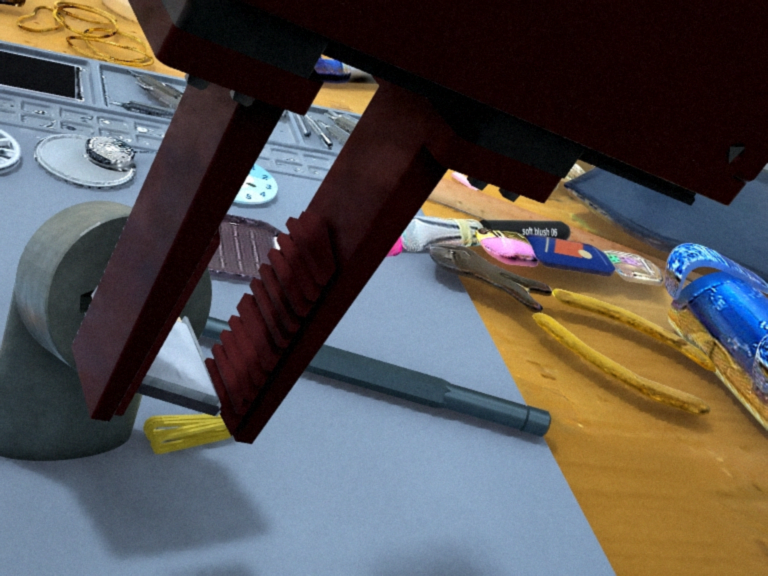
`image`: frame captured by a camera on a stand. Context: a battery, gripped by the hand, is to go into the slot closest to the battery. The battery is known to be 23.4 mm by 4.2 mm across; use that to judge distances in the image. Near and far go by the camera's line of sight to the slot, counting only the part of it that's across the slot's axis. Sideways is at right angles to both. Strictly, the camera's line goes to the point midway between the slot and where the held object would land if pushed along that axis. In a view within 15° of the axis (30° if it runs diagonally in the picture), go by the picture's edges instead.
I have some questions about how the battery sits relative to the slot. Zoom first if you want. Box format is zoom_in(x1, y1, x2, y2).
zoom_in(0, 180, 270, 450)
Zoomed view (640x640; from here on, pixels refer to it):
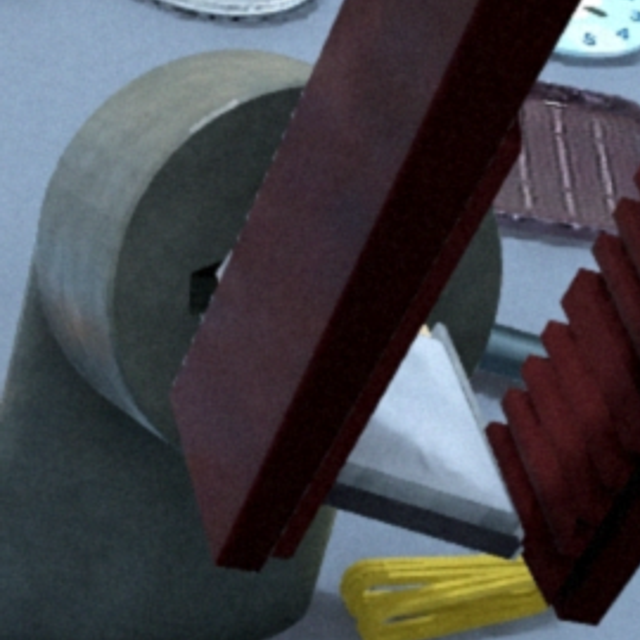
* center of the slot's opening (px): [315, 287]
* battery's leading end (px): [332, 297]
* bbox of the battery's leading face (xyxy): [214, 245, 445, 347]
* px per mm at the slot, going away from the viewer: 9.6
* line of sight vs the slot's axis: 25.4°
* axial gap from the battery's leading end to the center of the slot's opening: 8 mm
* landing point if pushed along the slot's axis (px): [301, 281]
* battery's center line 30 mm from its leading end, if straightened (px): [472, 372]
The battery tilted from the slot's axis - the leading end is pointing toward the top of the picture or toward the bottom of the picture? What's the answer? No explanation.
up
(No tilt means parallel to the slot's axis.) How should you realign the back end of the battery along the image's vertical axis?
Tilt it up
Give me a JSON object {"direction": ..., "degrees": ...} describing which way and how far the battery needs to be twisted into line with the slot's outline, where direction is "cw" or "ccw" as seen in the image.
{"direction": "ccw", "degrees": 20.7}
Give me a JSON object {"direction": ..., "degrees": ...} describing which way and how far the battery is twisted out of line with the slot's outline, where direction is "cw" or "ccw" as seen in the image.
{"direction": "cw", "degrees": 20.7}
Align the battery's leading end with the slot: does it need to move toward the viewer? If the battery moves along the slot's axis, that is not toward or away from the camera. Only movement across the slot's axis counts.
no
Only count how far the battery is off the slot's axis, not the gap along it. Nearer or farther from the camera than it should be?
nearer
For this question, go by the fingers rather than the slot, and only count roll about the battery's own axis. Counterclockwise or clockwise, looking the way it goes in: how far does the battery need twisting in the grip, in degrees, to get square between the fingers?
counterclockwise, 7.8 degrees
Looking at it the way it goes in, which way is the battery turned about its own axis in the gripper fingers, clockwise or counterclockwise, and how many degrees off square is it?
7.8° clockwise
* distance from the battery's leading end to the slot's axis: 2 mm
